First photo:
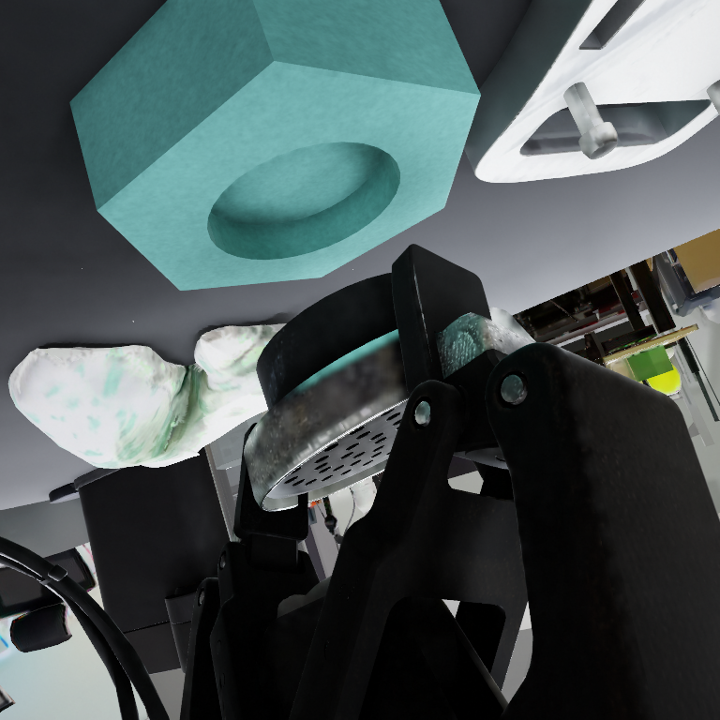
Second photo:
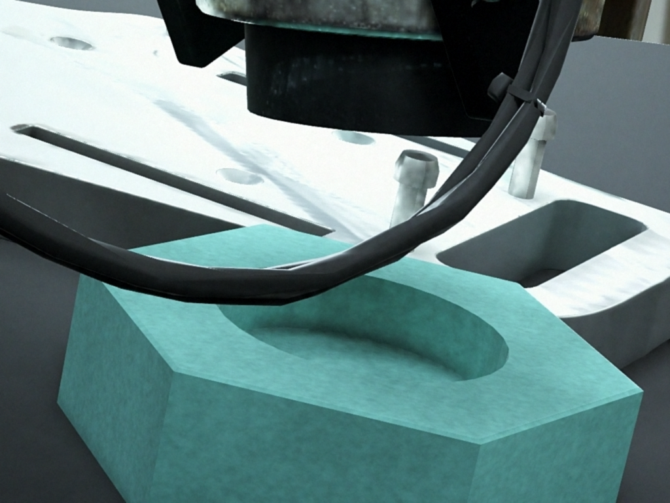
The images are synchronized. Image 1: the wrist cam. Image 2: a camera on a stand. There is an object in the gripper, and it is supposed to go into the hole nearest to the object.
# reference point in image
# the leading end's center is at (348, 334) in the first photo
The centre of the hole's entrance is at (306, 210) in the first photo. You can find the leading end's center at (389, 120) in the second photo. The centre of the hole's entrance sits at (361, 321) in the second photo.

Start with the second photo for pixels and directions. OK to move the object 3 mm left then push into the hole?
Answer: Not yet. That move goes the wrong way. Swing the object's back end 8 deg right and 9 deg closer to the camera, pivoting on its leading end. Move the object 3 mm right. Then slide it straight in.
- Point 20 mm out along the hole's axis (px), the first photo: (324, 263)
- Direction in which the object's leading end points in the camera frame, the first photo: [-0.45, -0.83, 0.33]
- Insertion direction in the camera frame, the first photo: [-0.32, -0.93, 0.19]
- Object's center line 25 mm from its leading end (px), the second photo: (397, 3)
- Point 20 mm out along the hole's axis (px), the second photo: (380, 237)
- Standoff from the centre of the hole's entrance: 46 mm
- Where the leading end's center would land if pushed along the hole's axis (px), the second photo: (347, 318)
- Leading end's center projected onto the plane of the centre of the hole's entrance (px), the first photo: (304, 205)

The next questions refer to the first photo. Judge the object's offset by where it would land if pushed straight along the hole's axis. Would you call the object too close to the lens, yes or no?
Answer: Yes

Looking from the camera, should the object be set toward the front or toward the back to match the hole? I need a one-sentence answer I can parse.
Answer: It should be set toward the back.
